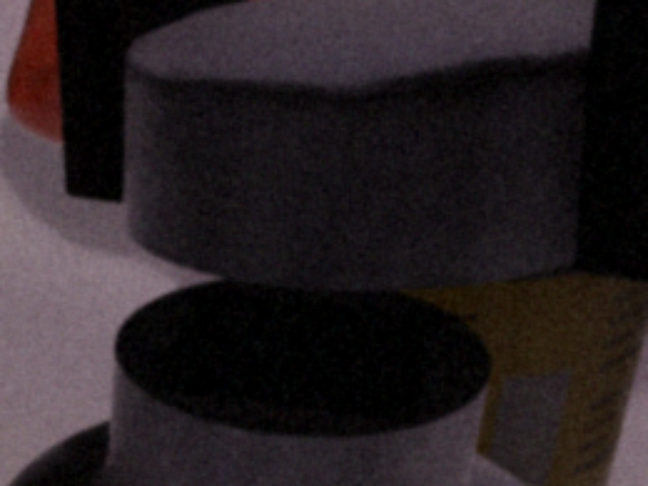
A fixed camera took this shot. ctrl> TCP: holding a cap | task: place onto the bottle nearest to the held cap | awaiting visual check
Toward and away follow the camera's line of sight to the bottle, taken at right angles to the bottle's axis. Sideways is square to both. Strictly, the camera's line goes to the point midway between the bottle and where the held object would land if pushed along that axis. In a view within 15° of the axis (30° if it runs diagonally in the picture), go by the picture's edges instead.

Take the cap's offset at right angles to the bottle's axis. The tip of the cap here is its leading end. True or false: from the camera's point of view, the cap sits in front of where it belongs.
False
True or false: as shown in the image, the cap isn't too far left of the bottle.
True
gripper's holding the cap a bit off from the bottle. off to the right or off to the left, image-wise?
to the right
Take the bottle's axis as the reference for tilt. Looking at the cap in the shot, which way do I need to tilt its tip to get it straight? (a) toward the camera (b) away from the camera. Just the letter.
b
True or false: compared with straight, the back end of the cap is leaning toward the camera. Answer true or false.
false
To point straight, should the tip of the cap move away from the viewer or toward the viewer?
away
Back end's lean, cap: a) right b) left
b
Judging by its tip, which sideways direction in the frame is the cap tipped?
Right
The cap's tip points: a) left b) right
b
